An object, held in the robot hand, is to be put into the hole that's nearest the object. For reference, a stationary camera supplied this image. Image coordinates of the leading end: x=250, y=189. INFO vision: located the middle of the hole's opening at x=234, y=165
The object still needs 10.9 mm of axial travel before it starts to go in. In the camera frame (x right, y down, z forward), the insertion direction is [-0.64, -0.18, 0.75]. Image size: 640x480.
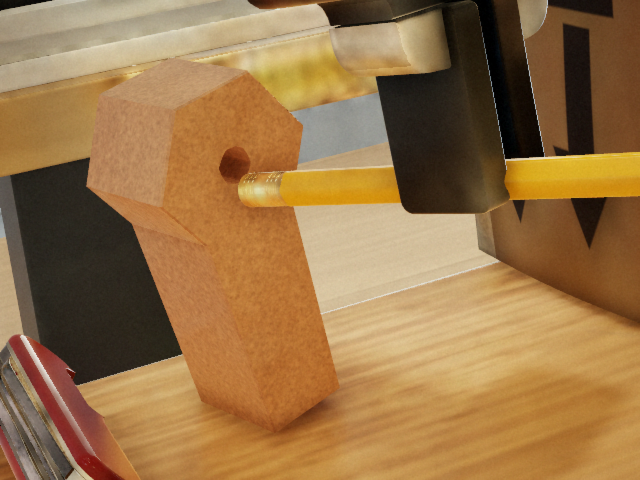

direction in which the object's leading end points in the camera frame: [-0.69, 0.00, 0.73]
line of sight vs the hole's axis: 38°
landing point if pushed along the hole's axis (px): x=220, y=181

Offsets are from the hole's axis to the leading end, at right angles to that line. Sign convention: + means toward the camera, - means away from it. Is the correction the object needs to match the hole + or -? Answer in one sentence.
The correction is -.

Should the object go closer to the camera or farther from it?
Farther

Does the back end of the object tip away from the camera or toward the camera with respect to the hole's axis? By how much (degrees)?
away, 1°

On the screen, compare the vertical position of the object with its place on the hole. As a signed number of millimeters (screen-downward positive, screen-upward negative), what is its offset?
+4 mm

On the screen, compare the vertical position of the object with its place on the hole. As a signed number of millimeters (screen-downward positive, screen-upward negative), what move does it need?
-4 mm

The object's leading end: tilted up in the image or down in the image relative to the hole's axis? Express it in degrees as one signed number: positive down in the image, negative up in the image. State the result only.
11

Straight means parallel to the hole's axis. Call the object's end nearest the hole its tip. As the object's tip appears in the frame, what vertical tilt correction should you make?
Tip tilted up
